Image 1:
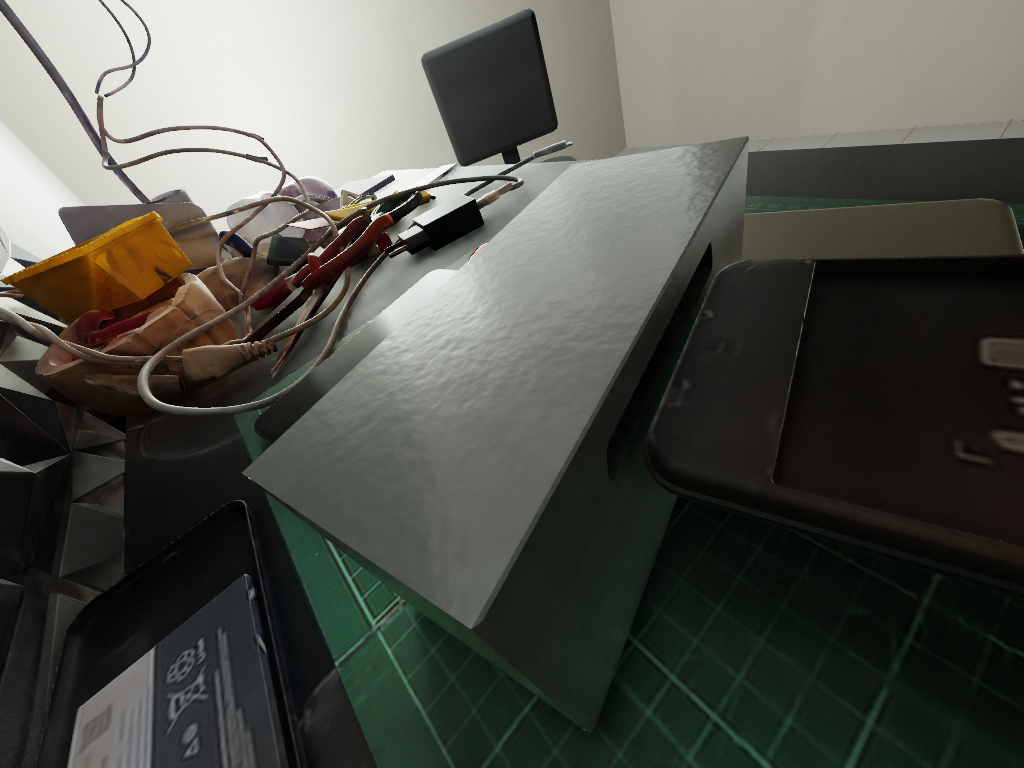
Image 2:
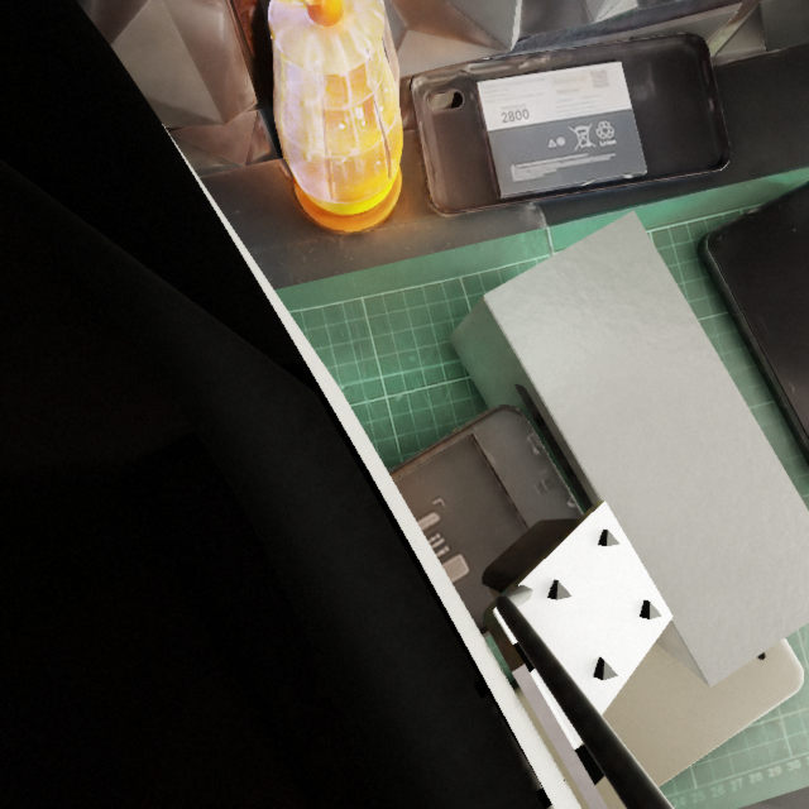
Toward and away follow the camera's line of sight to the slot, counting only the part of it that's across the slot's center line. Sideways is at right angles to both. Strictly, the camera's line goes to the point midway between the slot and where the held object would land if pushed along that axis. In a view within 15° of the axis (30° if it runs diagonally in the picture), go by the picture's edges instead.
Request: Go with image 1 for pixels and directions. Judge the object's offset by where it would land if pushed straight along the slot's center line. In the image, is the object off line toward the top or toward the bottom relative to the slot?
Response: Toward the bottom

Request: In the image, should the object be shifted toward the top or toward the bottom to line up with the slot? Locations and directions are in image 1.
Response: Toward the top

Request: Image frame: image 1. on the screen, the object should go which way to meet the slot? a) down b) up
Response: b

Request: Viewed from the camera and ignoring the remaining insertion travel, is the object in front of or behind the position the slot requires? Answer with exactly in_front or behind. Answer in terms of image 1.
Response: behind
